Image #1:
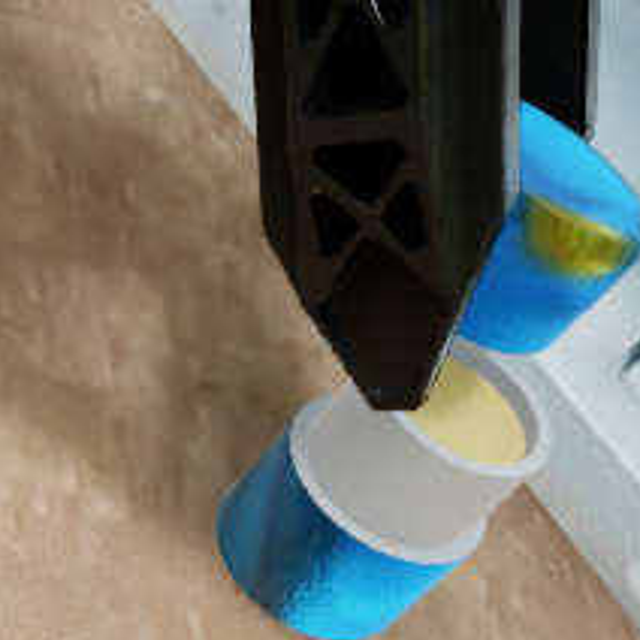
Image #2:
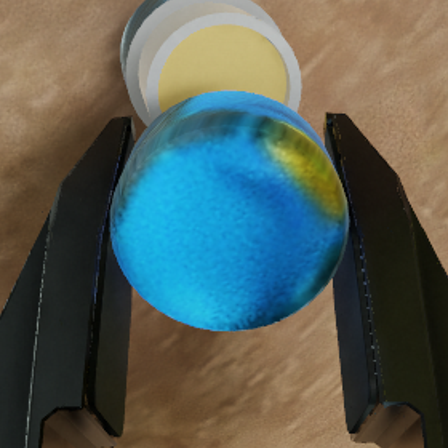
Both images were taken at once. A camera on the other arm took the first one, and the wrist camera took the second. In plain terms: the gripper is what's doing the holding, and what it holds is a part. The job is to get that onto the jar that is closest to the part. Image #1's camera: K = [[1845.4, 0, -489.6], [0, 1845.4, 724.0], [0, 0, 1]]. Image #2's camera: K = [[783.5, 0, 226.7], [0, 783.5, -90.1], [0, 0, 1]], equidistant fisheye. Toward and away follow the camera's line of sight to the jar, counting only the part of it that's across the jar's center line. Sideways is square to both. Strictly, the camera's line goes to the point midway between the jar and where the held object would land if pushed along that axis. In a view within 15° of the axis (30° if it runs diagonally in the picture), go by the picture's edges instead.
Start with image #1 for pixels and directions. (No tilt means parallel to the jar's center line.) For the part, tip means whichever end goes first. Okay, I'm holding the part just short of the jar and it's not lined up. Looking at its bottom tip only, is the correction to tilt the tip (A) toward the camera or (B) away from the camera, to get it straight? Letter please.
B
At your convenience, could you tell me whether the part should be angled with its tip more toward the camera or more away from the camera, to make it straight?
Away
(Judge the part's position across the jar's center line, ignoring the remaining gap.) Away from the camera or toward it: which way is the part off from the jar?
away
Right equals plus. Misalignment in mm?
-13.7 mm
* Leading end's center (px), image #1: (446, 272)
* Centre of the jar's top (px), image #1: (464, 400)
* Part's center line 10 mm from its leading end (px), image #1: (501, 215)
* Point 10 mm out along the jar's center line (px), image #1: (512, 352)
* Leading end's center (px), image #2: (229, 190)
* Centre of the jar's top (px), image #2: (225, 90)
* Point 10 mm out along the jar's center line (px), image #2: (237, 104)
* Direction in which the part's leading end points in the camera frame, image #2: [0.00, 0.03, 1.00]
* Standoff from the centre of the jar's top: 12.2 mm
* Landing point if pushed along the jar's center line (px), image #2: (216, 167)
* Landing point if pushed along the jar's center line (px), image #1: (390, 333)
